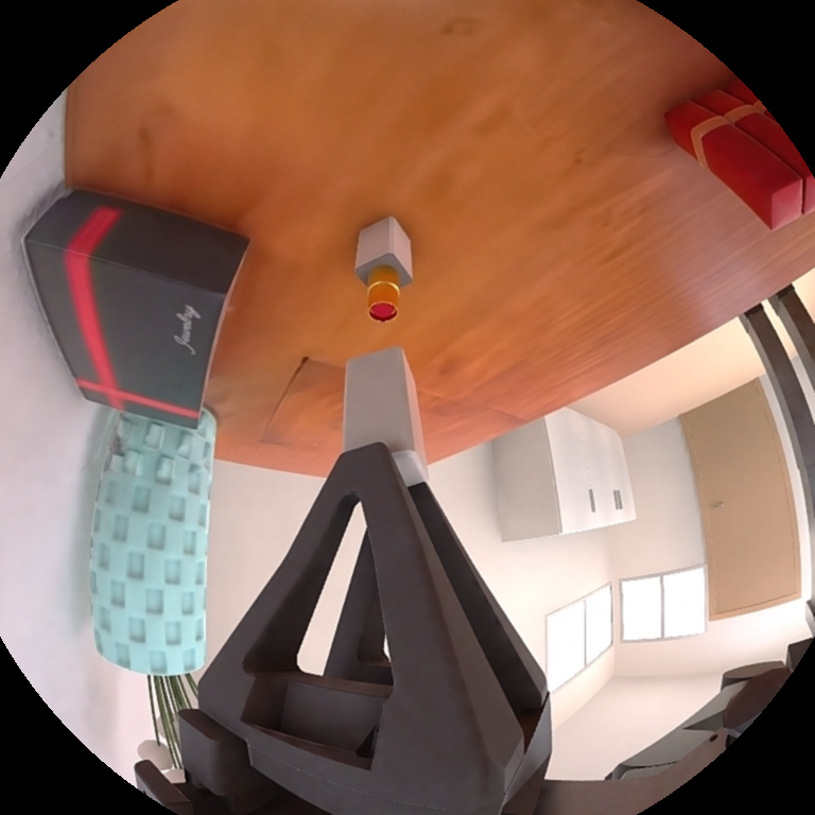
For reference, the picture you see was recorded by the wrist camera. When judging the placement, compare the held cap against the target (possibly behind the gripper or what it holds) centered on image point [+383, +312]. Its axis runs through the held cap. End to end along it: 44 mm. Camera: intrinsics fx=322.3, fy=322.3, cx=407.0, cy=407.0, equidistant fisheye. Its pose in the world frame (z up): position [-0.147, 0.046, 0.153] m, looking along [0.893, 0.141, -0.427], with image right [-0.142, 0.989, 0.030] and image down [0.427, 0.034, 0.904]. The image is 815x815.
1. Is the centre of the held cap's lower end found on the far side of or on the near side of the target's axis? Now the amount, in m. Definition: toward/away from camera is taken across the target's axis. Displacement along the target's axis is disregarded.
0.0000 m

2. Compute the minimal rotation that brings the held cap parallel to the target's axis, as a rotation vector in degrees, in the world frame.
[2, 15, 0]

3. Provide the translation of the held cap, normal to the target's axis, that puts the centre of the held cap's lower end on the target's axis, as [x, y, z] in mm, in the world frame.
[0.0, 0.2, 0.0]

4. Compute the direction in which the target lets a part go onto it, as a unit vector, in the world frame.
[0.00, 0.00, -1.00]

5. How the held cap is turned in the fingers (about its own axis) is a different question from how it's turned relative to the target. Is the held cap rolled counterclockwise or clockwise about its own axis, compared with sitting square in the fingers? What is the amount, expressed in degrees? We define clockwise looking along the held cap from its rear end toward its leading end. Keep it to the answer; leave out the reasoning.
Clockwise, 13°

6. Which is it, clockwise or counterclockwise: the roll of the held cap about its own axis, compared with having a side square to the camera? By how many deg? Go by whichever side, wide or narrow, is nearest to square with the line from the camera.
Counterclockwise, 16°

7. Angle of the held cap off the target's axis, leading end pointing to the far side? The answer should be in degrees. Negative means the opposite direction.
15

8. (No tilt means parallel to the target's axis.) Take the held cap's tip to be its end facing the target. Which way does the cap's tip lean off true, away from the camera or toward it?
Away
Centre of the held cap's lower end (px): x=381, y=373
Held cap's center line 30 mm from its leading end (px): x=385, y=439
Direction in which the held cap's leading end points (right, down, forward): [-0.09, -0.77, 0.64]
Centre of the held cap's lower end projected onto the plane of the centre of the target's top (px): x=382, y=312
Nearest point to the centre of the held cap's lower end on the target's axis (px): x=382, y=373
